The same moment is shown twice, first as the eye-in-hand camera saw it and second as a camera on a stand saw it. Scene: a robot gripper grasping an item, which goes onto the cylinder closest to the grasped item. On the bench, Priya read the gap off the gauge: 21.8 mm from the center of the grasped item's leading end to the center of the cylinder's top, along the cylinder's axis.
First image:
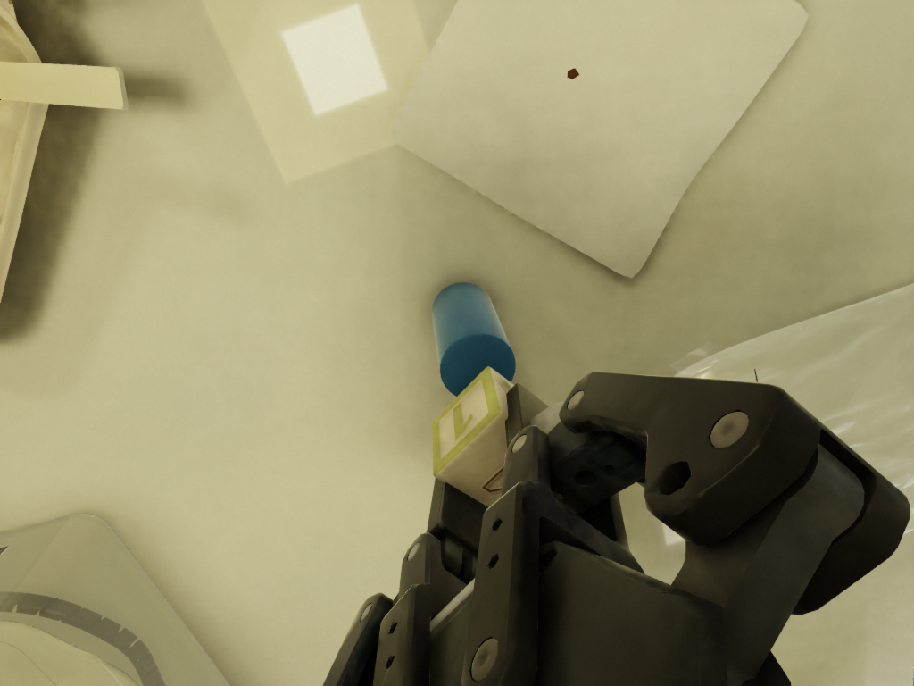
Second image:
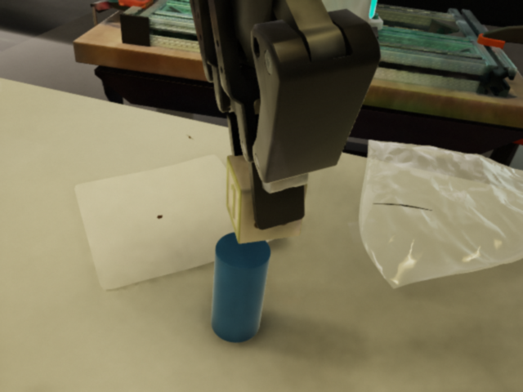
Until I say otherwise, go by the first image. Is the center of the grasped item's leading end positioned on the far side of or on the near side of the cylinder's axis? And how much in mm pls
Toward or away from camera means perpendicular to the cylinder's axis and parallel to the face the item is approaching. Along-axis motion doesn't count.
8 mm to the far side

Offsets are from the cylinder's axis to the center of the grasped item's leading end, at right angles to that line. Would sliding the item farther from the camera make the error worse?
Yes

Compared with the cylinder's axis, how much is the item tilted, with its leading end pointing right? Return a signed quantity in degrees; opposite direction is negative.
1.1

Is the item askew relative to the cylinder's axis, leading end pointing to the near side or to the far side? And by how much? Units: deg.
0.9 degrees to the far side
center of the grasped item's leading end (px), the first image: (491,417)
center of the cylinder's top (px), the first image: (478,369)
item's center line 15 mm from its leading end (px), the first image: (497,442)
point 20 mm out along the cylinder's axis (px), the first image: (485,395)
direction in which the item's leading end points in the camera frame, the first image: [-0.07, -0.41, 0.91]
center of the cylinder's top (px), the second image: (243,248)
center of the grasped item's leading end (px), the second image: (261,220)
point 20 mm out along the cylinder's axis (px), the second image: (246,218)
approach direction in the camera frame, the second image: [-0.10, 0.81, 0.58]
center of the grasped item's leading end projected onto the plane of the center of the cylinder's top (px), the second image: (257,253)
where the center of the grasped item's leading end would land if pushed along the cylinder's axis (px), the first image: (482,386)
